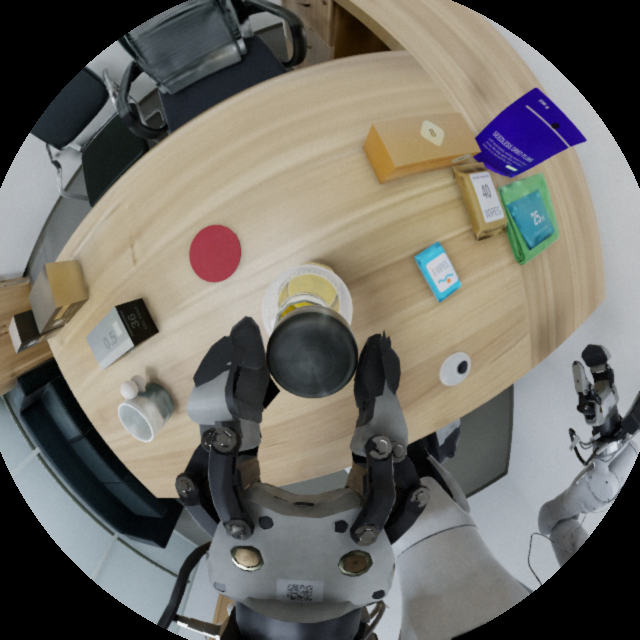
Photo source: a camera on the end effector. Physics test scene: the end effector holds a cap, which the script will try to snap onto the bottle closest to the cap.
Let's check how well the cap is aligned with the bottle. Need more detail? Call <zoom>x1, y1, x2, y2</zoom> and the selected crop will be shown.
<zoom>250, 260, 380, 390</zoom>
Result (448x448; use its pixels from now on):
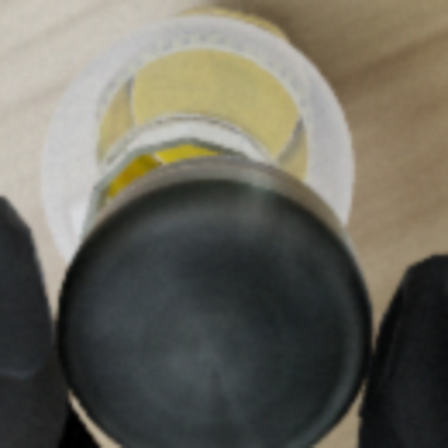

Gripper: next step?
Move the cap 5.9 mm left and 1.5 mm toward the camera. Then slide it straight on.

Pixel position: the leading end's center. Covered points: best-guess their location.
(218, 294)

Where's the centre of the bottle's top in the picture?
(186, 242)

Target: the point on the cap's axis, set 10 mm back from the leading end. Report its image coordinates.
(215, 321)

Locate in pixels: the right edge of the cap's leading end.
(358, 312)

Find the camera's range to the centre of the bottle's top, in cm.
13.6 cm

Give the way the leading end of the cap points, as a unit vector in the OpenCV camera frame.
[0.01, -0.26, 0.97]

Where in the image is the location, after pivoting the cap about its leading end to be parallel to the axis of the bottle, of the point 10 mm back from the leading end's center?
(216, 320)

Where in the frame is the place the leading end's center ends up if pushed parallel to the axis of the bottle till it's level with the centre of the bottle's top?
(220, 255)
